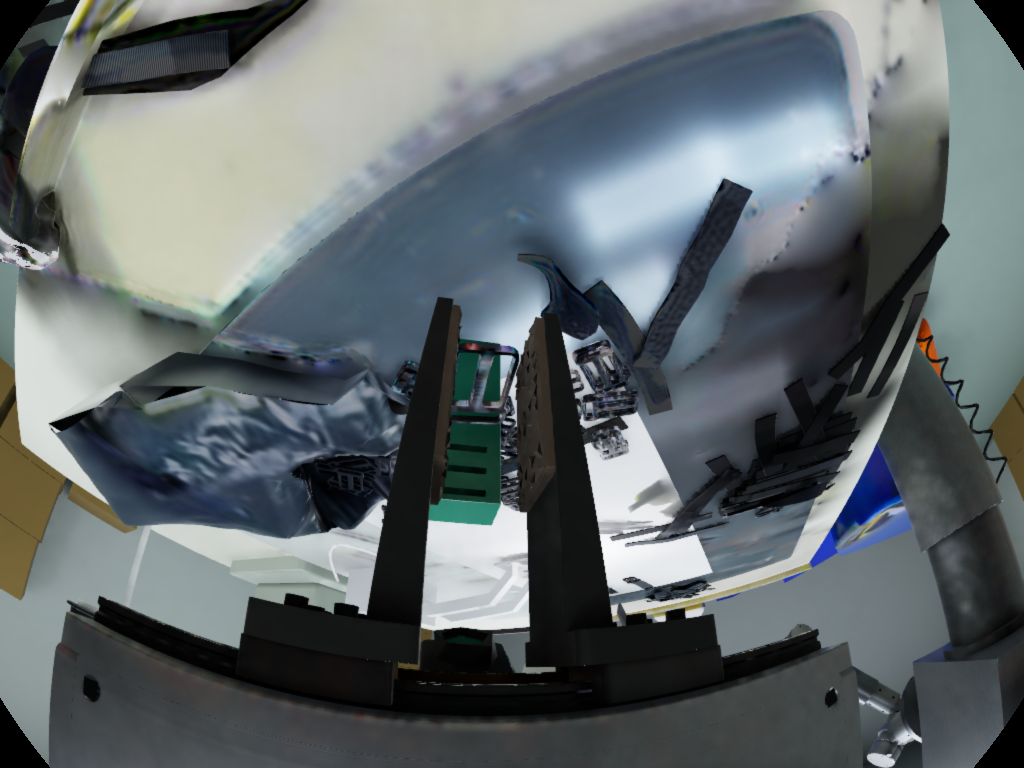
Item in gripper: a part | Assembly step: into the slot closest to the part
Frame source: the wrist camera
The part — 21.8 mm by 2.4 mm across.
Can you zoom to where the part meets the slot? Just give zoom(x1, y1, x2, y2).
zoom(360, 320, 580, 540)
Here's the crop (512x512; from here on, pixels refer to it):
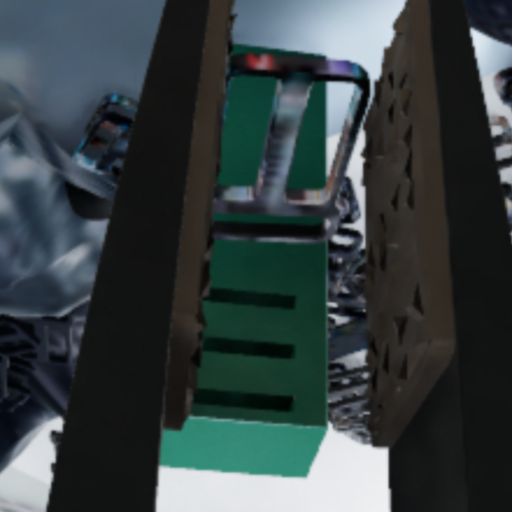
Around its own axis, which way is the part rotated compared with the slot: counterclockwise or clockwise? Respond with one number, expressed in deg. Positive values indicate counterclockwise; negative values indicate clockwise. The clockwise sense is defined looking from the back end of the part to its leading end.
5
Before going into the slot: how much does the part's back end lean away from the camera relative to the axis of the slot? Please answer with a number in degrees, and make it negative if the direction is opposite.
1
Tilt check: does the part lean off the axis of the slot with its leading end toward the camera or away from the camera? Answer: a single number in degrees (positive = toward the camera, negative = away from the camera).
1
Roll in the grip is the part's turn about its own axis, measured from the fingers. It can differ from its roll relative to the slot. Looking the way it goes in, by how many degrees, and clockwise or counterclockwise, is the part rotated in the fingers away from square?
It's rotated 5° counterclockwise away from square.
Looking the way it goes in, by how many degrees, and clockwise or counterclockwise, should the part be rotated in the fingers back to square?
It should be rotated 5° clockwise back to square.
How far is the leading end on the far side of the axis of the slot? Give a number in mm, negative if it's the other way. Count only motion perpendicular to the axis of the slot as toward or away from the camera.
0.3
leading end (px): x=260, y=236
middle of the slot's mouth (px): x=232, y=346
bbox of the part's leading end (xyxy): [188, 226, 330, 245]
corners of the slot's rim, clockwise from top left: x=169, y=332, x=295, y=344, x=294, y=359, x=168, y=347
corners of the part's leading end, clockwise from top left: x=188, y=226, x=329, y=232, x=330, y=245, x=188, y=239
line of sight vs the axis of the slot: 29 degrees
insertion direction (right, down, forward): [-0.20, 0.64, 0.74]
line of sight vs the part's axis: 37 degrees
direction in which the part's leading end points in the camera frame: [-0.20, 0.65, 0.73]
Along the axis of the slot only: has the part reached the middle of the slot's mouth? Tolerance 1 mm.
no
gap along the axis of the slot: 33.9 mm
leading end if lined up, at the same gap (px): x=254, y=236
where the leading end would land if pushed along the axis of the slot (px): x=237, y=345
